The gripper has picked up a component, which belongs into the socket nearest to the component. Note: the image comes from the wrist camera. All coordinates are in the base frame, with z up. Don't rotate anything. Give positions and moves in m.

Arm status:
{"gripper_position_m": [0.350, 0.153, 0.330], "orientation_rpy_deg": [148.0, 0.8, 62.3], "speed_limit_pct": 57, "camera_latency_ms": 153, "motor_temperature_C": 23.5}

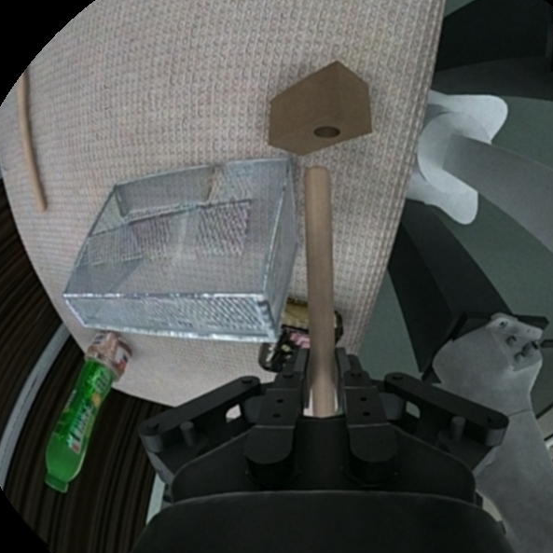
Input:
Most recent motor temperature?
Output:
23.5 C
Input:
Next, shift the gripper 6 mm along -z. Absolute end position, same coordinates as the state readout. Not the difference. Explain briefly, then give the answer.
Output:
Now at [0.350, 0.153, 0.330]
Move by [0.000, 0.000, -0.006]
x: 0.350 + 0.000 = 0.350
y: 0.153 + 0.000 = 0.153
z: 0.330 - 0.006 = 0.324
Answer: [0.350, 0.153, 0.324]
